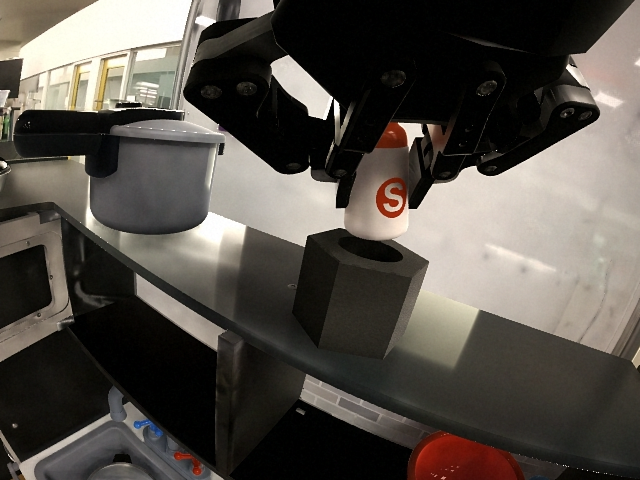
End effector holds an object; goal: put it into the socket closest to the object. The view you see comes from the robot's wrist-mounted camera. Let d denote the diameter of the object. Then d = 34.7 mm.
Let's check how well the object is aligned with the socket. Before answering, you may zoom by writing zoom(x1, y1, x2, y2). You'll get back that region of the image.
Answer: zoom(270, 100, 460, 290)
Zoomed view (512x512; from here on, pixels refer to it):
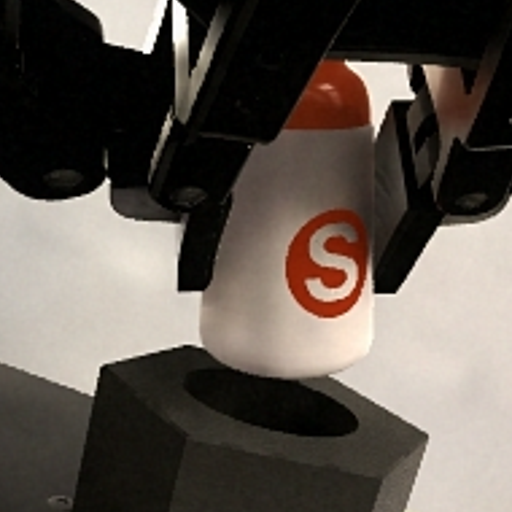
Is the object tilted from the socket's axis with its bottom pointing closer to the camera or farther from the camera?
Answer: Farther
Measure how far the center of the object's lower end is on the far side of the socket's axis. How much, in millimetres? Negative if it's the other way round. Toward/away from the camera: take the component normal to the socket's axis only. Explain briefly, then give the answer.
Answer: Bottom at [284, 347], socket at [271, 400]
Gap along the axis ≈ 9.7 mm
Pushed straight in, it lands at [273, 392]
Its miss has a component of 8.0 px farther from the camera
Scale that way ≈ 1.4 px/mm
Offset = 8.0 / 1.4 = 5.7 mm
So: 5.7
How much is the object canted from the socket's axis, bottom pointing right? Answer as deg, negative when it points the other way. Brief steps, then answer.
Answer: Bottom at [284, 347]
30 mm back along its center line: [290, 201]
If it were straight, that would be at [321, 202]
The difference has a component of 29.7 px left
At about 5.21 px/mm, that's 29.7 / 5.21 = 5.7 mm
Its tail end leans asin(5.7 / 30) = 11° that way, so its bottom points right
So: 11
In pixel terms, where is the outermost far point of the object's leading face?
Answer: [289, 317]
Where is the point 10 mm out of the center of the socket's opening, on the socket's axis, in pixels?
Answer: [283, 352]
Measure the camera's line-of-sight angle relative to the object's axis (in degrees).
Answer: 67
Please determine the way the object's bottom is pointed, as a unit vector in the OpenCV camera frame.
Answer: [0.03, 0.90, 0.43]
